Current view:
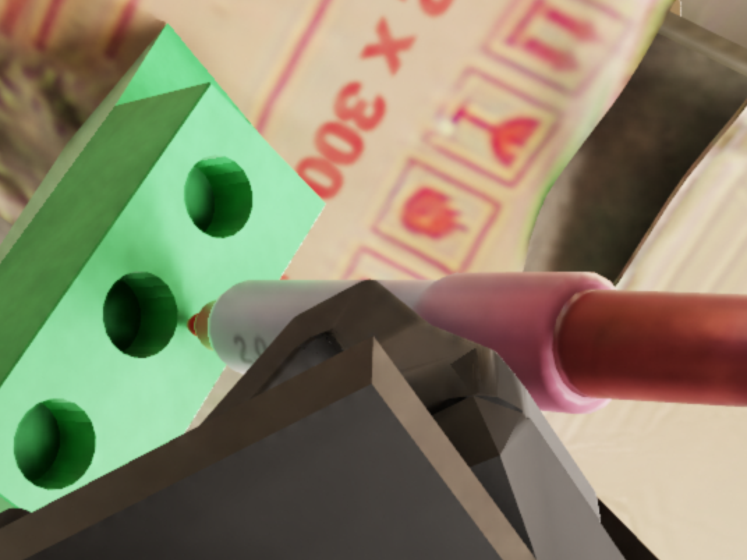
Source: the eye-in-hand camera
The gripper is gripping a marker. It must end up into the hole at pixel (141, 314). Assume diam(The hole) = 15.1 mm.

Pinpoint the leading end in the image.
[191, 324]
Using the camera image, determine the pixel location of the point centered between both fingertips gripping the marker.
[379, 343]
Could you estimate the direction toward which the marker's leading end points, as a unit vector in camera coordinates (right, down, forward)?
[-0.62, -0.02, 0.78]
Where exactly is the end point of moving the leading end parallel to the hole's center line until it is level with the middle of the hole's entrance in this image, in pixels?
[188, 324]
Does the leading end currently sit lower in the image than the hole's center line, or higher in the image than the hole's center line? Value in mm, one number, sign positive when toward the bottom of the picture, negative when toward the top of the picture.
2
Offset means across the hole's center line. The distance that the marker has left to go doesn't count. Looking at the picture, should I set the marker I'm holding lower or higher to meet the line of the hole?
higher
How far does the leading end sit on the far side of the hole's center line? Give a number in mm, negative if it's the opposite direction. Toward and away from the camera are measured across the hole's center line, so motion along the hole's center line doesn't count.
10
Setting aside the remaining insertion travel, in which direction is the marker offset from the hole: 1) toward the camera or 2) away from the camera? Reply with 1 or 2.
2
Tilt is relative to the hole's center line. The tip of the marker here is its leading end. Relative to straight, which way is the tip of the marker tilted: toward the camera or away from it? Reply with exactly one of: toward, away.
away
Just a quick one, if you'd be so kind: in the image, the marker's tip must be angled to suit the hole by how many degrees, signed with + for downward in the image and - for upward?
+2°
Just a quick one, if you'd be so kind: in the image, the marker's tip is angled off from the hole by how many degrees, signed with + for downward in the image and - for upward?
-2°
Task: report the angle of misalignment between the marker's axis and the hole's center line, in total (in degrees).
4°
